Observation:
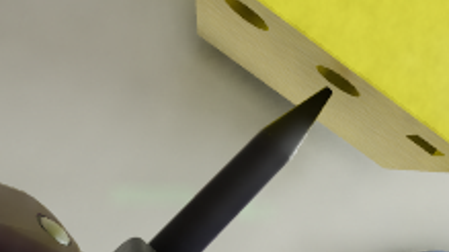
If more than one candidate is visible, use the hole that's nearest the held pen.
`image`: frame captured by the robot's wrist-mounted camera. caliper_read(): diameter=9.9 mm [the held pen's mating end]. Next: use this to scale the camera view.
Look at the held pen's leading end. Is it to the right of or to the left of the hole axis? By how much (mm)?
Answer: left, 1 mm

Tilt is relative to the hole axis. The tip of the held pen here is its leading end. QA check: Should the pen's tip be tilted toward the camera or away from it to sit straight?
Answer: The tip should be tilted 8.2° toward the camera.

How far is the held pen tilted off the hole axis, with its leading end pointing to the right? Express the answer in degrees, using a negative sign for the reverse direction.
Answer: +8.9

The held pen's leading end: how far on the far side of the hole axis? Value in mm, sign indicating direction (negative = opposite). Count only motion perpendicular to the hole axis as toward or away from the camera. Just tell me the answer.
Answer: +3

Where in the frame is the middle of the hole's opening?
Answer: (338,81)

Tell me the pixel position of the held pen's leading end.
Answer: (329,90)

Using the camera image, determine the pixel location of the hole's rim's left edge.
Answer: (316,65)

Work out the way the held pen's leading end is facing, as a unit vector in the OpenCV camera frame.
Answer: [0.66, -0.70, 0.27]

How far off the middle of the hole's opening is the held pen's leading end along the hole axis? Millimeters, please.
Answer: 2 mm

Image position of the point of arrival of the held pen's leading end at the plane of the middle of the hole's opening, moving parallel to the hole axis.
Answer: (334,82)

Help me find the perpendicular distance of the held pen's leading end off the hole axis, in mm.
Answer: 3 mm
